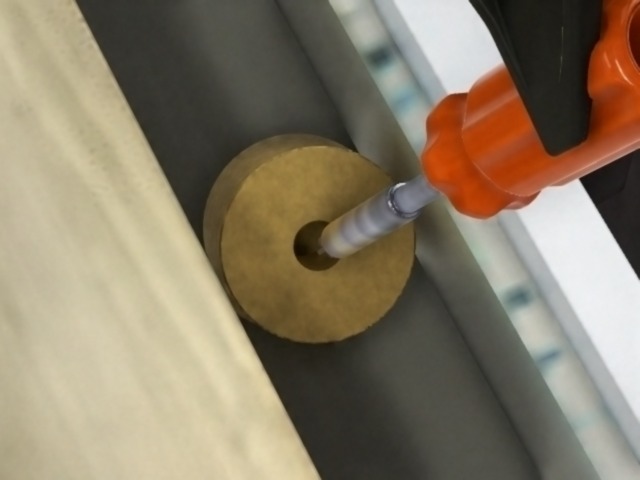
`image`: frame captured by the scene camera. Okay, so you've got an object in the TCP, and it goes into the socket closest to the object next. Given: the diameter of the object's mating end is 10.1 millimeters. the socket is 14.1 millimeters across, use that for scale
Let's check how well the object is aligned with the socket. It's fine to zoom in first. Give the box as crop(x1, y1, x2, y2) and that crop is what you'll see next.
crop(260, 180, 400, 320)
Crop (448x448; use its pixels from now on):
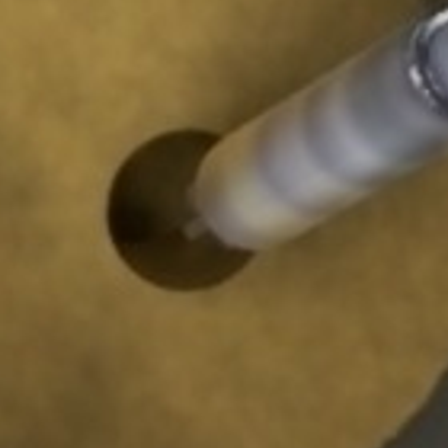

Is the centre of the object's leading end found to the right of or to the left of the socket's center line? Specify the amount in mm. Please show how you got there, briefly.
Leading end at (195, 225), socket at (187, 210)
Gap along the axis ≈ 6.1 mm
Pushed straight in, it lands at (183, 214)
Its miss has a component of 4.2 px left
Scale that way ≈ 11.45 px/mm
Offset = 4.2 / 11.45 = 0.4 mm
Answer: Left, 0.4 mm

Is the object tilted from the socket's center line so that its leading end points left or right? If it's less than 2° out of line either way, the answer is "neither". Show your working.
Leading end at (195, 225)
50 mm back along its center line: (415, 96)
If it were straight, that would be at (309, 321)
The difference has a component of 115.8 px right
At about 12.65 px/mm, that's 115.8 / 12.65 = 9.2 mm
Its tail end leans asin(9.2 / 50) = 11° that way, so its leading end points left
Answer: Left

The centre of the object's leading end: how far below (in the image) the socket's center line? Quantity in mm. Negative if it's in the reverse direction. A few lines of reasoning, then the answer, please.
Leading end at (195, 225), socket at (187, 210)
Gap along the axis ≈ 6.1 mm
Pushed straight in, it lands at (183, 214)
Its miss has a component of 3.8 px toward the bottom of the picture
Scale that way ≈ 11.49 px/mm
Offset = 3.8 / 11.49 = 0.3 mm
Answer: 0.3

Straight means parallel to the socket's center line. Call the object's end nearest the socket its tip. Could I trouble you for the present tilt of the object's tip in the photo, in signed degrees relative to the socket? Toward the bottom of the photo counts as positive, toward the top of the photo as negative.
+20°

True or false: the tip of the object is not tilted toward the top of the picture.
True
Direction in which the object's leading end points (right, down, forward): [-0.34, 0.20, 0.92]
